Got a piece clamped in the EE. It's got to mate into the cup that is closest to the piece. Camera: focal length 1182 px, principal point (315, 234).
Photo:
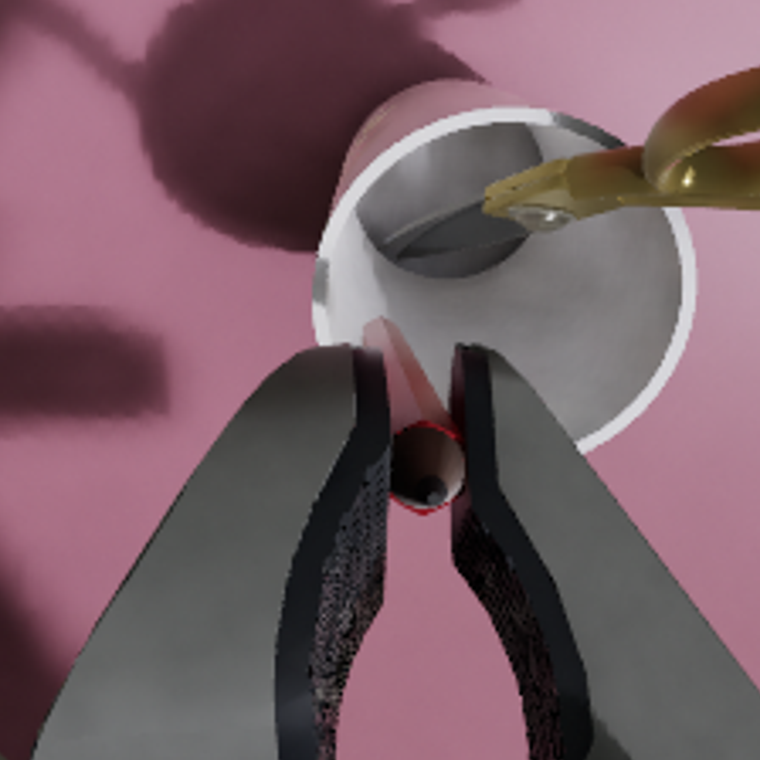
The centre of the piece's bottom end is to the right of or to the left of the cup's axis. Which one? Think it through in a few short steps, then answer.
Leading end at (380, 336), cup at (503, 297)
Gap along the axis ≈ 8.8 mm
Pushed straight in, it lands at (378, 322)
Its miss has a component of 127.3 px left
Scale that way ≈ 4.63 px/mm
Offset = 127.3 / 4.63 = 27.5 mm
So: Left

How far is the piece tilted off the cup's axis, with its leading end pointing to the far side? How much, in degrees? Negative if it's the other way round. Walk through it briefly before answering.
Leading end at (380, 336)
50 mm back along its center line: (388, 360)
If it were straight, that would be at (395, 442)
The difference has a component of 75.8 px to the near side
At about 5.47 px/mm, that's 75.8 / 5.47 = 13.9 mm
Its back end leans asin(13.9 / 50) = 16° that way, so its leading end points to the far side
So: 16
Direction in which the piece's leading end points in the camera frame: [0.03, 0.01, 1.00]
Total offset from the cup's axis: 27.6 mm
